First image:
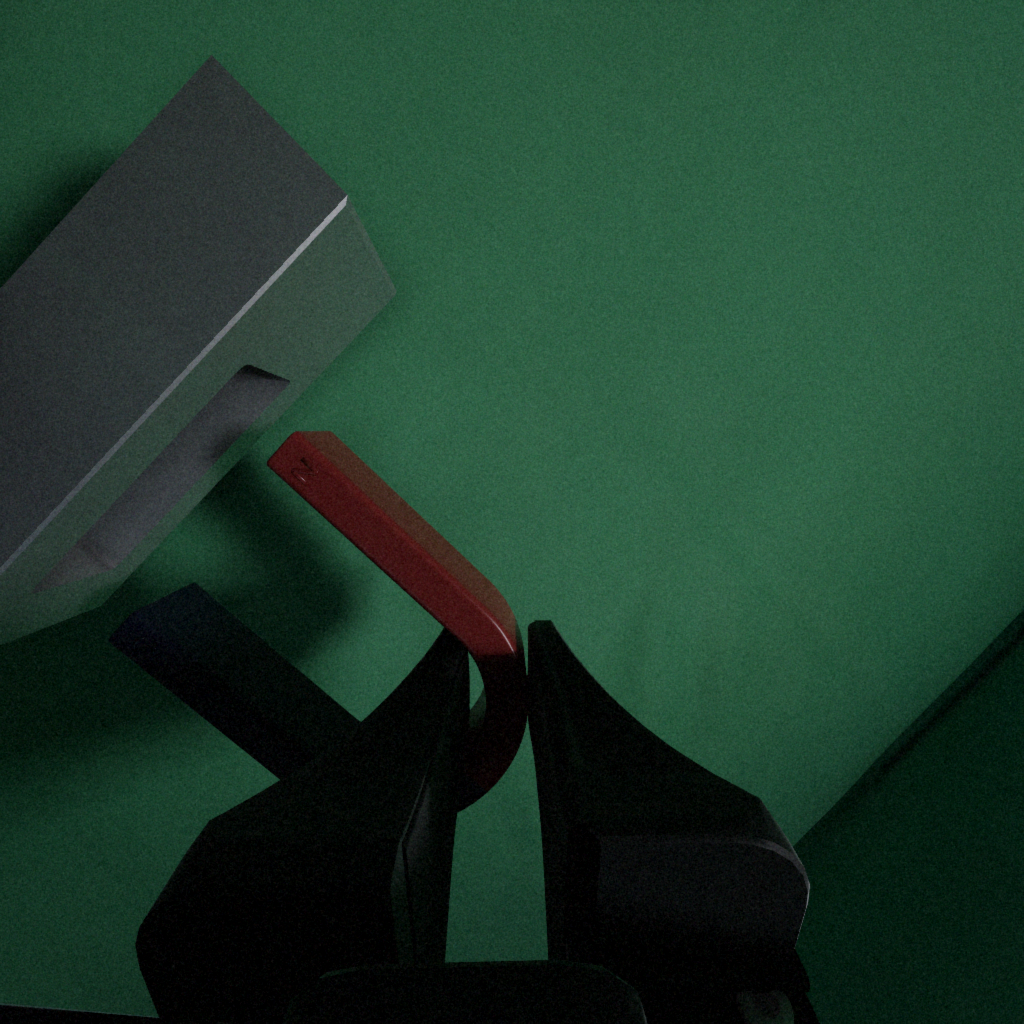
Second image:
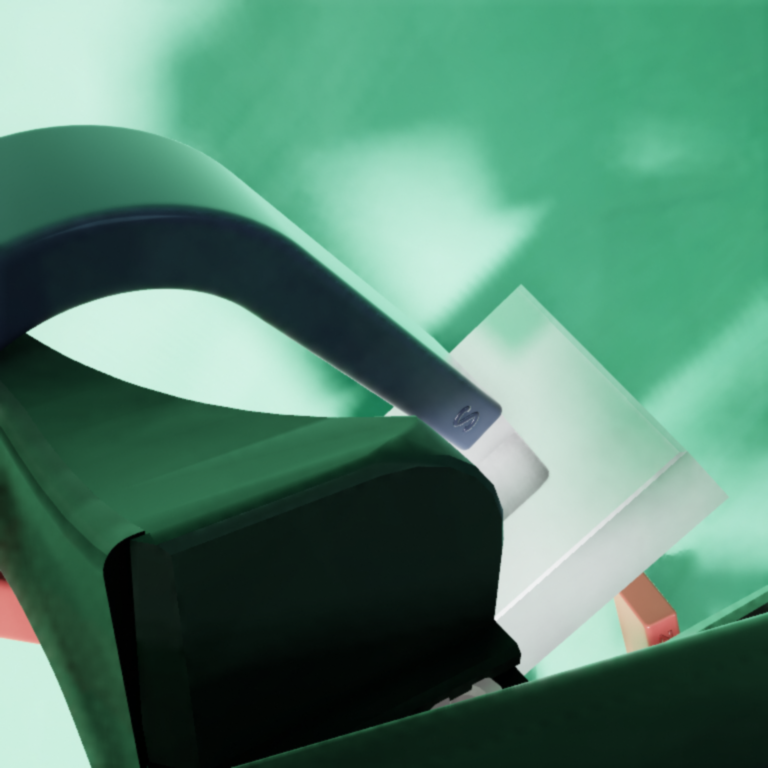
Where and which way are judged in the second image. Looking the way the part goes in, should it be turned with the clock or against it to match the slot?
With it
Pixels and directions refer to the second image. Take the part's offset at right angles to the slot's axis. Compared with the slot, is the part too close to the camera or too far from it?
Too far
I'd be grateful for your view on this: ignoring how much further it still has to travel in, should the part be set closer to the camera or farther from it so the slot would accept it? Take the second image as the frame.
closer
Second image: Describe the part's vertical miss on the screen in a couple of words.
Too far up
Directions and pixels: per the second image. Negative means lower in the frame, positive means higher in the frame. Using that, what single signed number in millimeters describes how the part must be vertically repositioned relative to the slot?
-3.6 mm
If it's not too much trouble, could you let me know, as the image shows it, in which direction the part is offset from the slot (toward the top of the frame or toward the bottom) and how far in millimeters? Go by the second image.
Toward the top of the frame, 3.6 mm
